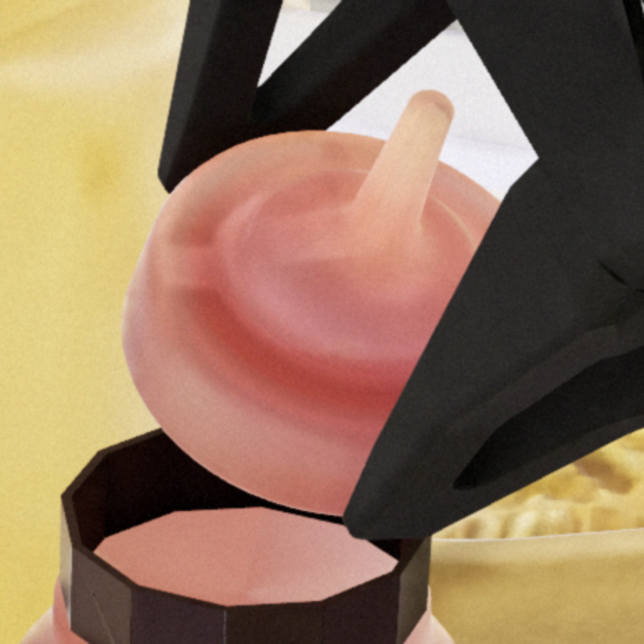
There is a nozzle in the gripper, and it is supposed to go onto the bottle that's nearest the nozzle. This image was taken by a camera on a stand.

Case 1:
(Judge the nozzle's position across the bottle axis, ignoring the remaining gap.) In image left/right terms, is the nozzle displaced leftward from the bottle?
No
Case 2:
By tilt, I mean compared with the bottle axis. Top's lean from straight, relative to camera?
23° toward the camera.
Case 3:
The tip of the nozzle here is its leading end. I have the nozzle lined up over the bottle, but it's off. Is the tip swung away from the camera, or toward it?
Away from the camera.
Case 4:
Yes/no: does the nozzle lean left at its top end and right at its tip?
no
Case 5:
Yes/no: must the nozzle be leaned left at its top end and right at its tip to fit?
yes
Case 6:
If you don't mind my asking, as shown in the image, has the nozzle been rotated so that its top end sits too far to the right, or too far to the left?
Its top end sits 12° too far to the right.
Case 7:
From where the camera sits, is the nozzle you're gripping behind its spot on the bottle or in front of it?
Behind
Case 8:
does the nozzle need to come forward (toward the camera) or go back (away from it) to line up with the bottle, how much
forward, 5.4 mm
